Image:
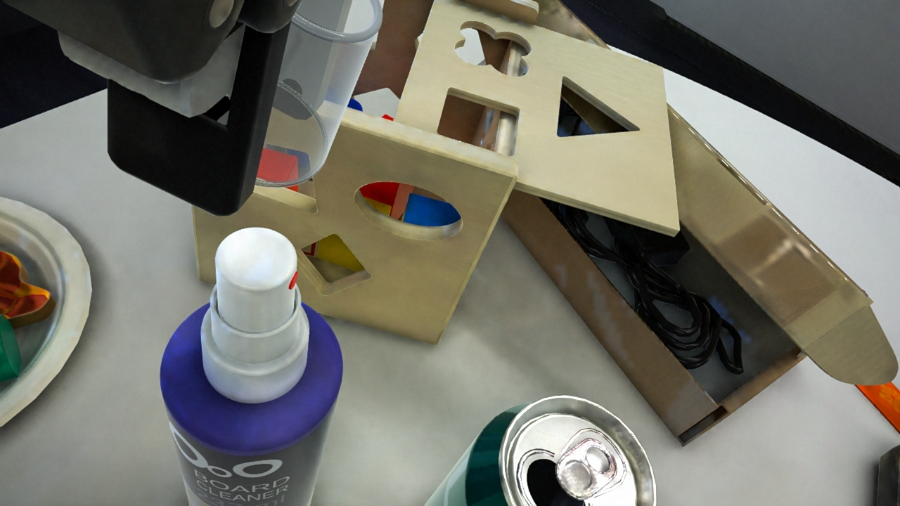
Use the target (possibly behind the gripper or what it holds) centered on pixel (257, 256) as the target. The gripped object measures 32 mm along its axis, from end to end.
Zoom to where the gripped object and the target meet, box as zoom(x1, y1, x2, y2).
zoom(10, 0, 490, 480)
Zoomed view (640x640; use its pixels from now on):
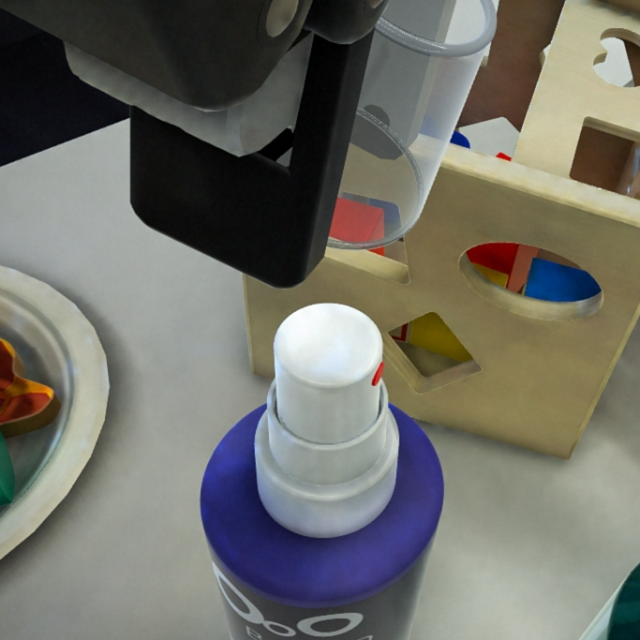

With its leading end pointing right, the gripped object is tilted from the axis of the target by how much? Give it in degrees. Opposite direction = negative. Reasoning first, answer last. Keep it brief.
Leading end at (330, 170)
20 mm back along its center line: (381, 61)
If it were straight, that would be at (333, 40)
The difference has a component of 48.6 px right
At about 9.05 px/mm, that's 48.6 / 9.05 = 5.4 mm
Its back end leans asin(5.4 / 20) = 16° that way, so its leading end points left
Final answer: -16

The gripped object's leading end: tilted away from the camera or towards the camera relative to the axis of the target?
away

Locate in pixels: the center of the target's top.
(329, 341)

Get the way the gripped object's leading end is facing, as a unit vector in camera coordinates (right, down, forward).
[-0.51, 0.49, 0.71]

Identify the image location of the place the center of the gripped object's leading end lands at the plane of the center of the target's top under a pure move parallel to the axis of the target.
(327, 342)
